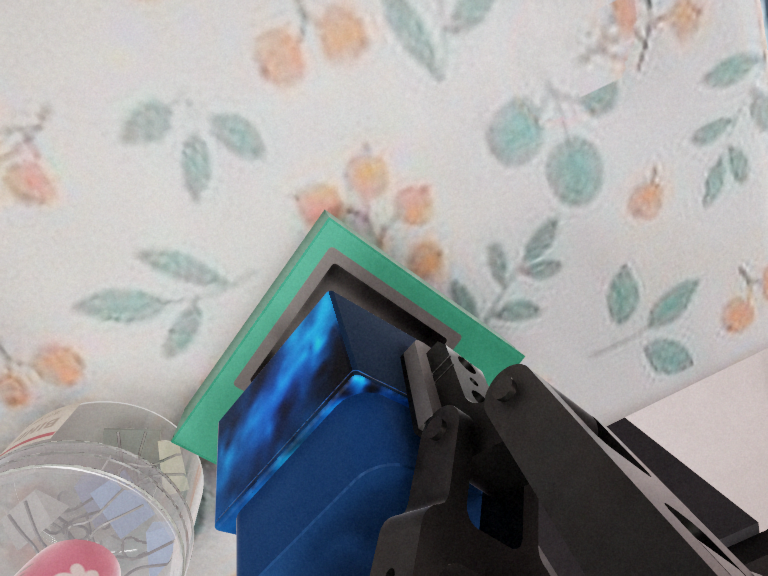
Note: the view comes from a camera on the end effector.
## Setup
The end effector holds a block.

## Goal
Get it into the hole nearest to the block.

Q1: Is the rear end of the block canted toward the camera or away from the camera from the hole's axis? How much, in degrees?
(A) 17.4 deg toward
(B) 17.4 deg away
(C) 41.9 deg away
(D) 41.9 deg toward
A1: B

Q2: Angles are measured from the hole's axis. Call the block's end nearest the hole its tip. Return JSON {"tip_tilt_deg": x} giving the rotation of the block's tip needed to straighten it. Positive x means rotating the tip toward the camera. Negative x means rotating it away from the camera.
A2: {"tip_tilt_deg": -17.4}

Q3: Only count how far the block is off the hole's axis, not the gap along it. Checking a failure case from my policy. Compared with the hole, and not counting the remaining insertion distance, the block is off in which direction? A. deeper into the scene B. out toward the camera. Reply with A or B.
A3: B

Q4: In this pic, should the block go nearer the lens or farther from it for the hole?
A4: Farther

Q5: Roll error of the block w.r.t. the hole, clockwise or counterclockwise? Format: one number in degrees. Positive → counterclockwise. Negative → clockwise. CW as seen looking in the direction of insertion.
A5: -0.6

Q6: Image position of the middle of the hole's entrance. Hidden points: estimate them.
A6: (351, 359)

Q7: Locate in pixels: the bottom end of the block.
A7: (345, 393)

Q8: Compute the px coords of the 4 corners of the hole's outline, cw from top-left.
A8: (333, 262), (448, 339), (366, 446), (248, 381)

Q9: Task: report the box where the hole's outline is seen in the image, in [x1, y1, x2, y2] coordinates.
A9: [248, 262, 448, 446]

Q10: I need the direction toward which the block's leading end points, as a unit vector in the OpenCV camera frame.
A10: [-0.25, -0.52, 0.82]

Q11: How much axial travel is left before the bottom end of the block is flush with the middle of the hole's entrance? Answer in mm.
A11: 44.8 mm

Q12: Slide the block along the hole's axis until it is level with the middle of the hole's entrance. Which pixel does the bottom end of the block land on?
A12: (335, 346)

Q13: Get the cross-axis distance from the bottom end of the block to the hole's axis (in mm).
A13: 9.6 mm
